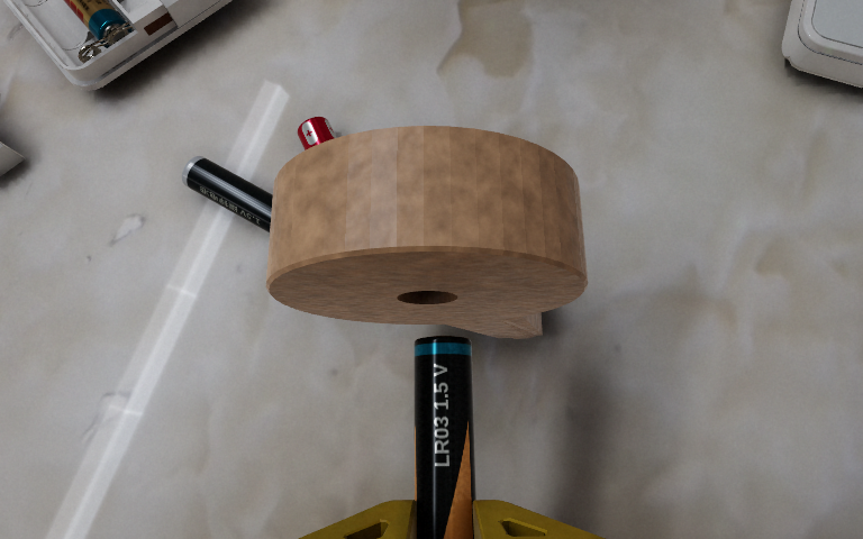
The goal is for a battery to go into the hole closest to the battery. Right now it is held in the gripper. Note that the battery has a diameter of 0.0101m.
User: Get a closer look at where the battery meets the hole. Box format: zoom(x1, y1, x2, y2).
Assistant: zoom(270, 149, 660, 539)
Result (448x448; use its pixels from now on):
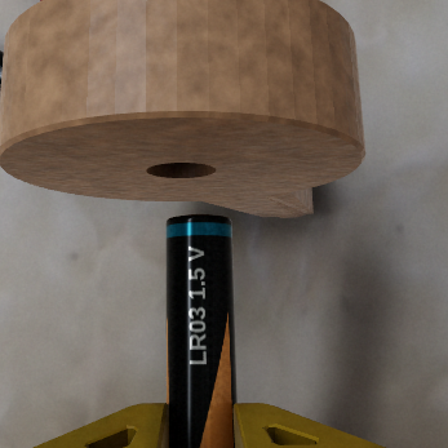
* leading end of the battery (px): (198, 216)
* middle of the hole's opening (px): (181, 170)
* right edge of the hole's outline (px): (216, 170)
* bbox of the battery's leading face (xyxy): [165, 211, 231, 220]
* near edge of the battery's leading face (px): (199, 211)
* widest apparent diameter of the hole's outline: 70 px
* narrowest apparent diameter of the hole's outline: 16 px
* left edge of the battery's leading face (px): (165, 216)
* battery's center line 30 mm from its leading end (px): (202, 428)
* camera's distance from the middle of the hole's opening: 9.7 cm
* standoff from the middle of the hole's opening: 0.0070 m
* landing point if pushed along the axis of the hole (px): (198, 172)
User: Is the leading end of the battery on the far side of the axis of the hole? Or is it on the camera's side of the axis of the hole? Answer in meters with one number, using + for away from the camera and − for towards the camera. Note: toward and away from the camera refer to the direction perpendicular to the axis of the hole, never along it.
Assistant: 0.0010
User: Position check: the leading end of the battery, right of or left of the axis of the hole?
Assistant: right
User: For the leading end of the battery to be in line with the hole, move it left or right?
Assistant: left
